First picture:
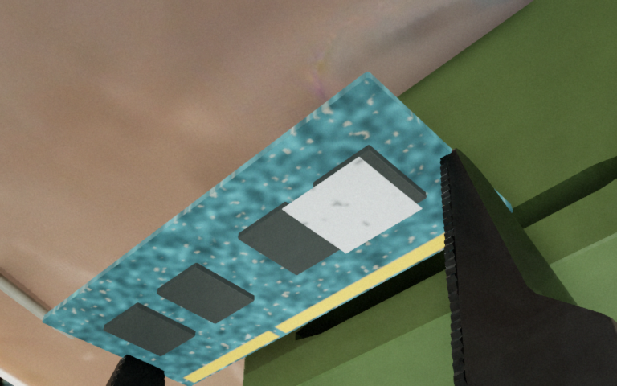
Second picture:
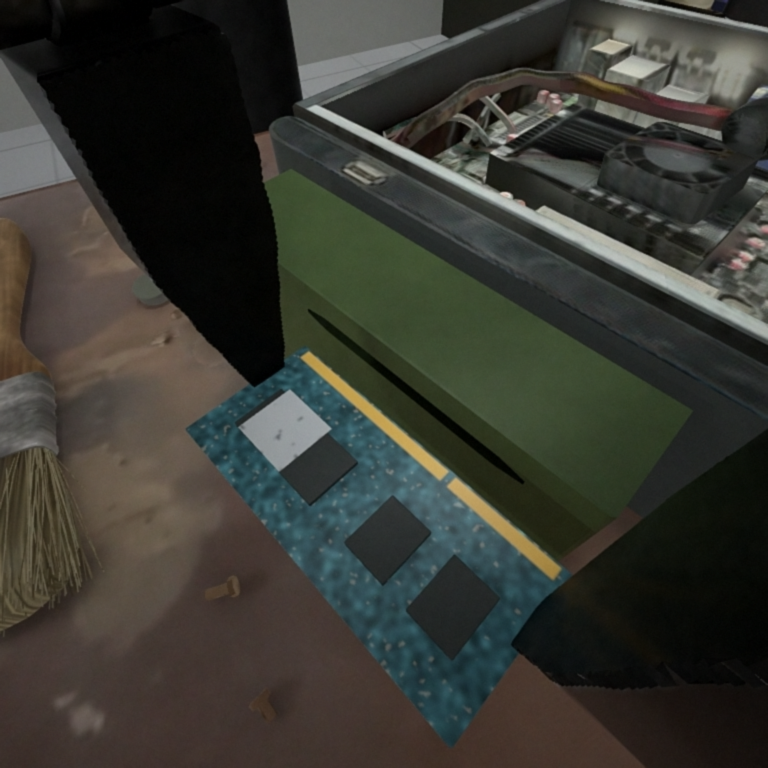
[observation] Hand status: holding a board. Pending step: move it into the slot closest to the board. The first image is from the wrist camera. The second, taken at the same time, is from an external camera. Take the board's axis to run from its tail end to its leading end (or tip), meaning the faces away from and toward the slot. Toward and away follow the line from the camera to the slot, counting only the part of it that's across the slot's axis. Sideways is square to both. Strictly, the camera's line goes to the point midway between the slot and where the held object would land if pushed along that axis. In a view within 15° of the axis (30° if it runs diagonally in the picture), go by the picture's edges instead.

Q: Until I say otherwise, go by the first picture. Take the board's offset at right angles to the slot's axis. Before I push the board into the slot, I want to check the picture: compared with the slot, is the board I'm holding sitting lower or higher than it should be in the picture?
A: lower
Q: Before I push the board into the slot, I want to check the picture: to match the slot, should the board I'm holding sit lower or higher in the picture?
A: higher
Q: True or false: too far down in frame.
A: True
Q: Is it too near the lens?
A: No
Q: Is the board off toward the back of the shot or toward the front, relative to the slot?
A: Toward the back
